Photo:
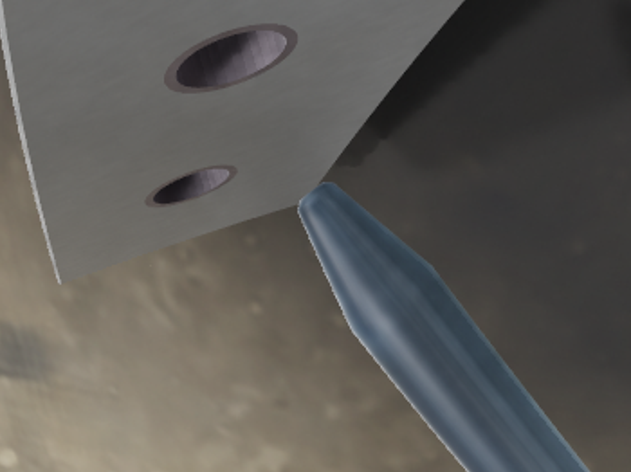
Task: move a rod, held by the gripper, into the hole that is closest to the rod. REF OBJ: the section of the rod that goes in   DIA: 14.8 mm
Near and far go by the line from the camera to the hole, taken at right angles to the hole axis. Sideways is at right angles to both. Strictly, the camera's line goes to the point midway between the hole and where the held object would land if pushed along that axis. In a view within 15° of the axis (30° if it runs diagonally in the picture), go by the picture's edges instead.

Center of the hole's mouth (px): [231, 59]
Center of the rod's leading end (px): [311, 191]
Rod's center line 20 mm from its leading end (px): [394, 301]
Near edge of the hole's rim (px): [223, 37]
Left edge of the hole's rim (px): [176, 80]
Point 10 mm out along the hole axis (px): [249, 123]
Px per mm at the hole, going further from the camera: 2.7
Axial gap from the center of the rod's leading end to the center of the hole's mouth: 21.4 mm
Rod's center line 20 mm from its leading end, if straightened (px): [358, 324]
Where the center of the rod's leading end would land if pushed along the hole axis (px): [269, 57]
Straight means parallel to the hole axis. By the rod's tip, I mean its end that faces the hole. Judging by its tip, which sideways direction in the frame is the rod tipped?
Left
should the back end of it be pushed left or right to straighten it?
left
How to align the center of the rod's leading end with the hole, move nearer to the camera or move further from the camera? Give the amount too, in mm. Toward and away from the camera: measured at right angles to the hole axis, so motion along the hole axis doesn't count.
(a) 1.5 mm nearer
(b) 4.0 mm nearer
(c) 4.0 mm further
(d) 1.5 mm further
b
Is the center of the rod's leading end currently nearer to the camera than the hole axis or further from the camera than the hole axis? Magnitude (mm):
4.0 mm further
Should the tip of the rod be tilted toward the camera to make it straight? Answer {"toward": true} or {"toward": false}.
{"toward": false}
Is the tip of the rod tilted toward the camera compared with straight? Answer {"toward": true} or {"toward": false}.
{"toward": true}
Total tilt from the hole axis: 21°
